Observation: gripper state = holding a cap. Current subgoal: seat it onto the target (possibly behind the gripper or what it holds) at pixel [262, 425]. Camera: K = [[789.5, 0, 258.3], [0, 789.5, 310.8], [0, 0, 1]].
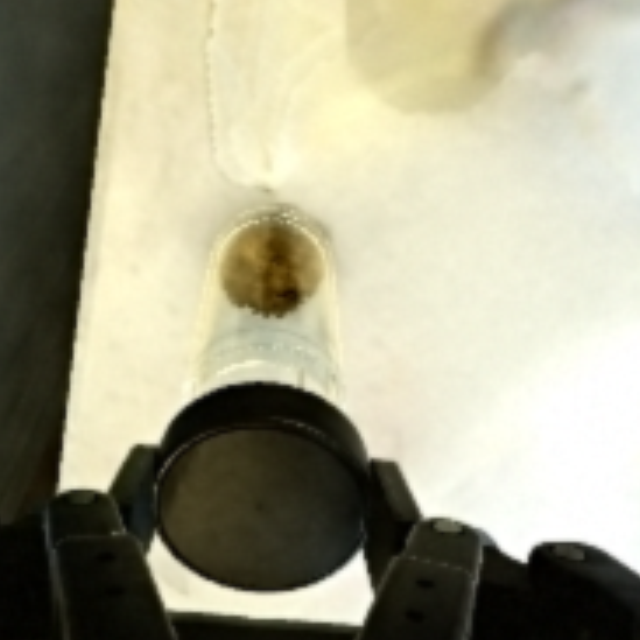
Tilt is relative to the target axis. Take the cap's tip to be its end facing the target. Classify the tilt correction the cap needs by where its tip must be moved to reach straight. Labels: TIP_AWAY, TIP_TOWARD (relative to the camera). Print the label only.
TIP_TOWARD
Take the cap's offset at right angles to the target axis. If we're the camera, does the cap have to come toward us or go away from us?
away from us
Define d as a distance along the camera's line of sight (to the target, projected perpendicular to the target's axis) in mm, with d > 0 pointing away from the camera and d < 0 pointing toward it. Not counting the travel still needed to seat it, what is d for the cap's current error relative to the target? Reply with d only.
-11.4
